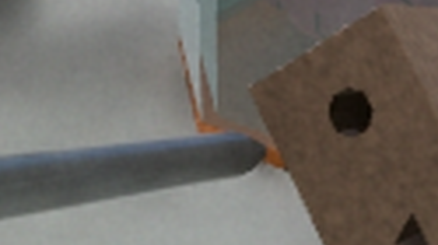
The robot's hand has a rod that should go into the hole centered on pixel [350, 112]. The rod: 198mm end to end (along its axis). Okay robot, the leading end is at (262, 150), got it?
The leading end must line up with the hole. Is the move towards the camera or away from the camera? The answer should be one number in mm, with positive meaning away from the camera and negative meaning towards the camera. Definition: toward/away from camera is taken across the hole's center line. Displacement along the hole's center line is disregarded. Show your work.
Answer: Leading end at (262, 150), hole at (350, 112)
Gap along the axis ≈ 8.6 mm
Pushed straight in, it lands at (292, 144)
Its miss has a component of 62.8 px away from the camera
Scale that way ≈ 5.96 px/mm
Offset = 62.8 / 5.96 = 10.5 mm
Final answer: -10.5
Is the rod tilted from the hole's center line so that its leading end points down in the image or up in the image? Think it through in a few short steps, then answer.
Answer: Leading end at (262, 150)
30 mm back along its center line: (129, 170)
If it were straight, that would be at (124, 179)
The difference has a component of 8.3 px up in the image
At about 8.73 px/mm, that's 8.3 / 8.73 = 1.0 mm
Its tail end leans asin(1.0 / 30) = 2° that way, so its leading end points down in the image
Final answer: Down
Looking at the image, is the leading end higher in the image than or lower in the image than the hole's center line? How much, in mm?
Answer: Lower, 3.1 mm
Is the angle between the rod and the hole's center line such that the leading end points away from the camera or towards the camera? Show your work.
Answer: If it were straight, the rod would be seen about 32° from end-on
It's seen about 30° from end-on
Its tail end leans 32 - 30 = 2° towards the camera, so its leading end points away from the camera
Final answer: Away
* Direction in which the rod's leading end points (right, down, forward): [0.34, 0.00, 0.94]
